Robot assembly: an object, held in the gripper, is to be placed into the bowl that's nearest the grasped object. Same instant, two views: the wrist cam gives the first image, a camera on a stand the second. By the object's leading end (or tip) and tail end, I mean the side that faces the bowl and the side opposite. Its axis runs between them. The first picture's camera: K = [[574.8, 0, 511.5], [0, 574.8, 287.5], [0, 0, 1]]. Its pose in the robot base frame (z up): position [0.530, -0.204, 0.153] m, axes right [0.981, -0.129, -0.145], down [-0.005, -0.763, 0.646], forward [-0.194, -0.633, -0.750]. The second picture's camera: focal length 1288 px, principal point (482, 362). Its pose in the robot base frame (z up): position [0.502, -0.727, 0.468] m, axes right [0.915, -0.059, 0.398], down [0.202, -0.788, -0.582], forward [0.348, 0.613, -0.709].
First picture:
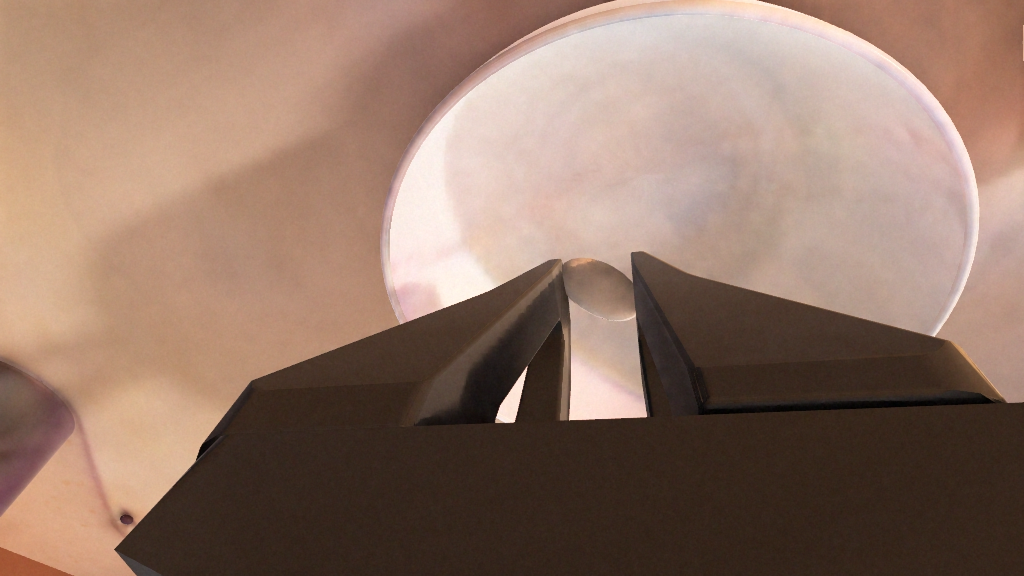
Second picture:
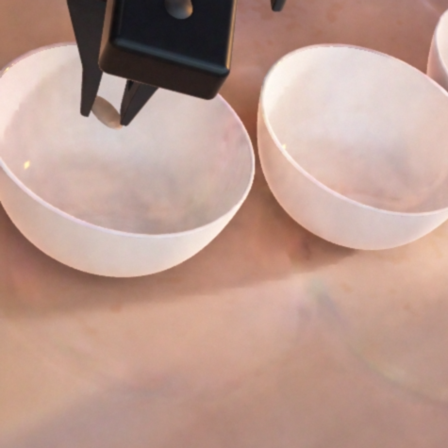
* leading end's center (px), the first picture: (600, 287)
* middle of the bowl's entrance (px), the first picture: (649, 299)
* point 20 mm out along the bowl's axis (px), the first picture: (653, 369)
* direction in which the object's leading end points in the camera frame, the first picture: [0.03, -0.63, 0.78]
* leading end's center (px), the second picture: (104, 114)
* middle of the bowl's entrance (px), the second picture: (124, 135)
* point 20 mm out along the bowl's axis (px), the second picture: (134, 102)
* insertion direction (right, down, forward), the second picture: [-0.40, 0.58, 0.71]
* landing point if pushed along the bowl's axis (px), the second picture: (103, 119)
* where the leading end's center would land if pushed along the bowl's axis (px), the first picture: (600, 277)

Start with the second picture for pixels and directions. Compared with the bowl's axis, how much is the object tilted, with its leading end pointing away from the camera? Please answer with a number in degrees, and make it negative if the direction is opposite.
-1

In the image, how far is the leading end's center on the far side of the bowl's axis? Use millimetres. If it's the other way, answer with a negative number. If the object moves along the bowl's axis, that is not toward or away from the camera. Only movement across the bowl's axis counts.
5.6

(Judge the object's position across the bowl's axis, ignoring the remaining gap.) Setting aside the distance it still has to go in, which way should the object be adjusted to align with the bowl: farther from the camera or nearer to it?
Nearer

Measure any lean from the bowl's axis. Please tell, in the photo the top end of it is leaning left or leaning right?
right

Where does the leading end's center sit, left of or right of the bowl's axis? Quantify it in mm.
10.6 mm left

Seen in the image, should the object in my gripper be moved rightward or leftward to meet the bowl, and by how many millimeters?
Rightward, 10.6 mm

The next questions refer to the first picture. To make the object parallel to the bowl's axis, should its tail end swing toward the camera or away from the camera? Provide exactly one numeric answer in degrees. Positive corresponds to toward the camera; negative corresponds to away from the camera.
-1
